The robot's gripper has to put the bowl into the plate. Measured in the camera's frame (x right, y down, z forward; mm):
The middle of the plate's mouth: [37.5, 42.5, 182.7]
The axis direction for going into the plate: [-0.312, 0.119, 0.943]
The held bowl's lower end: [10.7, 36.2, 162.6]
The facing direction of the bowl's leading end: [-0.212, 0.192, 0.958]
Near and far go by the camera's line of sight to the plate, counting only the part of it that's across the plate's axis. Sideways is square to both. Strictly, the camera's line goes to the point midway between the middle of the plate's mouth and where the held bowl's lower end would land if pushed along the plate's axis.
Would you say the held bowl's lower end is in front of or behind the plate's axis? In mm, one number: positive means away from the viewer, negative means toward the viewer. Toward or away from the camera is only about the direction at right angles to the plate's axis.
-32

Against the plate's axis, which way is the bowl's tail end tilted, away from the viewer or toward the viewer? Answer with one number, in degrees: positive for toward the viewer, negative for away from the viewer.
+6.6

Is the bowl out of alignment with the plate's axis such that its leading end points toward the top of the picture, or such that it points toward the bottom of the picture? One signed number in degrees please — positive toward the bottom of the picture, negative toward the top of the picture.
+2.7
